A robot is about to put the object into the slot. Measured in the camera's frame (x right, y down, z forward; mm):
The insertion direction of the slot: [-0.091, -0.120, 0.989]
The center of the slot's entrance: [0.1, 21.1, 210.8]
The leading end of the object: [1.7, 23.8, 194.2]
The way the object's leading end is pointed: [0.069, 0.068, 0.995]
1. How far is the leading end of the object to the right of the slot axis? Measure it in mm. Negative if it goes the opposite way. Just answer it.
0.0
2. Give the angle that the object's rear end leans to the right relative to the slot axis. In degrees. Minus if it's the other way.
-9.1
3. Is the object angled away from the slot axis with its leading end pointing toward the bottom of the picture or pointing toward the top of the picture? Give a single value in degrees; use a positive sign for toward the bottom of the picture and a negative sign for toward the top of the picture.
10.8
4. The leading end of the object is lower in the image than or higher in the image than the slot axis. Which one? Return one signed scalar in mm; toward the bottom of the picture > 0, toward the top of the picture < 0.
0.7
